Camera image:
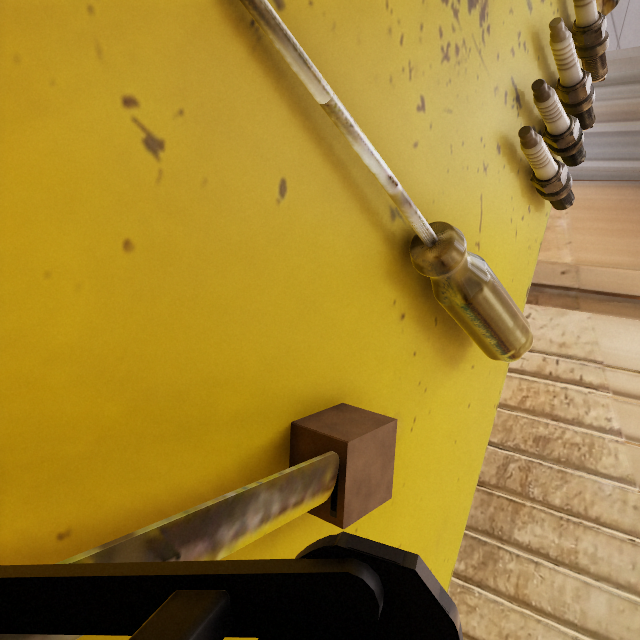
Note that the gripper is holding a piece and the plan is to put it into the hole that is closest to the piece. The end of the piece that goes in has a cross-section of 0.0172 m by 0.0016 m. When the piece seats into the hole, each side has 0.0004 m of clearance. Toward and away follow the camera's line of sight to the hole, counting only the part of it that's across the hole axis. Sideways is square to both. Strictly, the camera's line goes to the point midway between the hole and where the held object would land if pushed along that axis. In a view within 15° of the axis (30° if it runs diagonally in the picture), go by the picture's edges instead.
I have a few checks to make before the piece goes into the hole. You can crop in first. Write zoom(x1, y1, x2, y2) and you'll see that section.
zoom(180, 380, 400, 600)
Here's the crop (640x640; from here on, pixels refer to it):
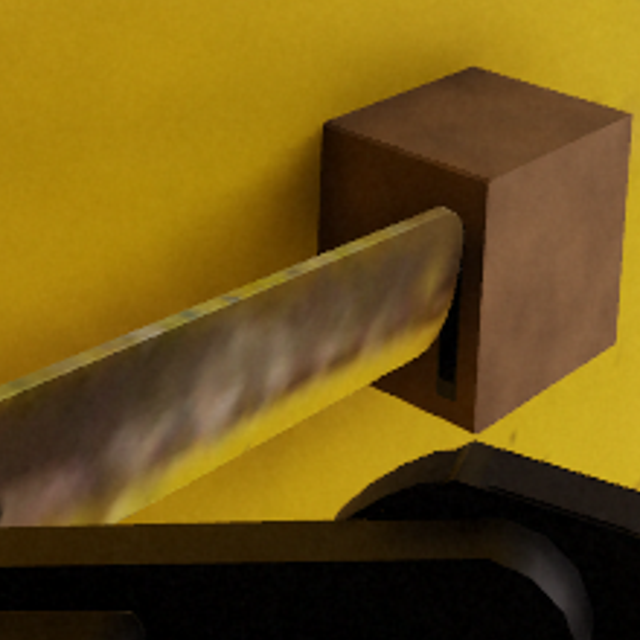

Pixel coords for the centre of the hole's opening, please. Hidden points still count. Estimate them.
[450, 310]

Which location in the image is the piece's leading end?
[453, 269]

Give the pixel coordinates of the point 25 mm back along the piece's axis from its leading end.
[337, 323]

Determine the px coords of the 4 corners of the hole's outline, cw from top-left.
[445, 235], [462, 241], [454, 384], [438, 377]

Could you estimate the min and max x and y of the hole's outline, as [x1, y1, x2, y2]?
[438, 235, 462, 384]

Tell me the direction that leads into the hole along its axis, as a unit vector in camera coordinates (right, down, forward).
[0.63, -0.12, 0.77]

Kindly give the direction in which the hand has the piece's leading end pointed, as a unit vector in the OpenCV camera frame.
[0.50, 0.00, 0.86]

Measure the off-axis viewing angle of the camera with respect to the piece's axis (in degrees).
32

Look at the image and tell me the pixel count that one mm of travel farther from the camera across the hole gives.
6.2

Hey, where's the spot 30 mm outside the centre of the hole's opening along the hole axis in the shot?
[273, 407]

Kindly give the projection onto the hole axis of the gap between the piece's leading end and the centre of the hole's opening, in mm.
1.1

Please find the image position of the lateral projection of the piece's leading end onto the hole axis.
[444, 313]

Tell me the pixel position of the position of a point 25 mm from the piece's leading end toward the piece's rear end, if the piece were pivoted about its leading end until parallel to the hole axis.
[307, 345]

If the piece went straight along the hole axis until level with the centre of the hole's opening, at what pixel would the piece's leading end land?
[458, 266]

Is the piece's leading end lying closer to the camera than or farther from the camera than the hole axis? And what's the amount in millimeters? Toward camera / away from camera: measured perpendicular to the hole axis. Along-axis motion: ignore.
4.4 mm closer

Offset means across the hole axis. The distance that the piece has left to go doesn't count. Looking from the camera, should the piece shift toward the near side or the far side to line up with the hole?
Far side

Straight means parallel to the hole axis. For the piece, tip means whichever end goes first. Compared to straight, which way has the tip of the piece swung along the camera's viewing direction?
Away from the camera

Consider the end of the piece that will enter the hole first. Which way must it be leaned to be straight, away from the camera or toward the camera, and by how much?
Toward the camera, 12°

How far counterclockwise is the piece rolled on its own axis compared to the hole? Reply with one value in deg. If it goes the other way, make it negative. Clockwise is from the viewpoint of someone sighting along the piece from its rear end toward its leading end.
-4

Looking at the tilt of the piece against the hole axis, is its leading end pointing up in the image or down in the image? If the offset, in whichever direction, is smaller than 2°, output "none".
none
